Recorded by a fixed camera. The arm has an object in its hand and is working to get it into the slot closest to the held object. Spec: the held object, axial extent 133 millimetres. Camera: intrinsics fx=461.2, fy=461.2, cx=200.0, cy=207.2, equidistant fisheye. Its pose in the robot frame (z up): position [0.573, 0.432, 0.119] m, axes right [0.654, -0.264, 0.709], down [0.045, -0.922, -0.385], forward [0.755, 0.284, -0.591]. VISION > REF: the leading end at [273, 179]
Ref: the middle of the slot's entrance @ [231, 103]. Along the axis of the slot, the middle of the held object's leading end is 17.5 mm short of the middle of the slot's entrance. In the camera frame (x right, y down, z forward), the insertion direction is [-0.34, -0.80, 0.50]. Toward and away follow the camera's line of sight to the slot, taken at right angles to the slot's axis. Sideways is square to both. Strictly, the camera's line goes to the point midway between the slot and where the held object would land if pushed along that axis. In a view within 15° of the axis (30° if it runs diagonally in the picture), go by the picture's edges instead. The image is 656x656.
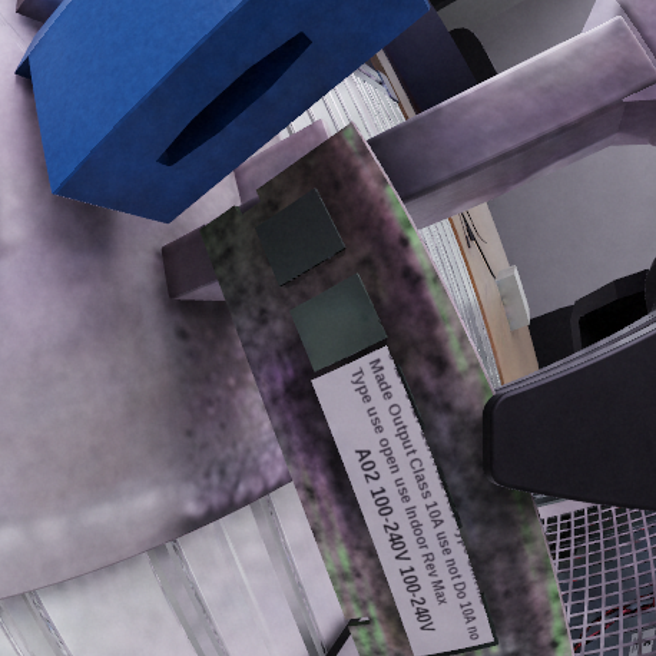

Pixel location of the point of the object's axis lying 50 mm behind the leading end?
[404, 486]
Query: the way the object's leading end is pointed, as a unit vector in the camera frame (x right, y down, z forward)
[-0.31, -0.83, 0.46]
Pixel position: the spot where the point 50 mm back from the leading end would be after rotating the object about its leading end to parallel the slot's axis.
[421, 482]
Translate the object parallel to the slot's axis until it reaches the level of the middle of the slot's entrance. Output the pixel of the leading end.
[231, 104]
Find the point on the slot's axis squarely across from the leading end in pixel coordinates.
[273, 178]
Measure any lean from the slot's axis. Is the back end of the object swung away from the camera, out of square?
Yes
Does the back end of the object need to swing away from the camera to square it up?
No
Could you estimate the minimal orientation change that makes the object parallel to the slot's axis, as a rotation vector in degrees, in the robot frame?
[-3, 0, -1]
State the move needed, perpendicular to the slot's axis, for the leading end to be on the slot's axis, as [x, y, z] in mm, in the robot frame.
[-0.3, 0.1, 0.2]
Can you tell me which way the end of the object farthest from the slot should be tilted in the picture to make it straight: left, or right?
Right
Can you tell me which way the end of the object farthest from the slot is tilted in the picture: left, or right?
Left
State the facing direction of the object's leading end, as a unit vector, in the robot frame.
[0.10, 0.98, -0.17]
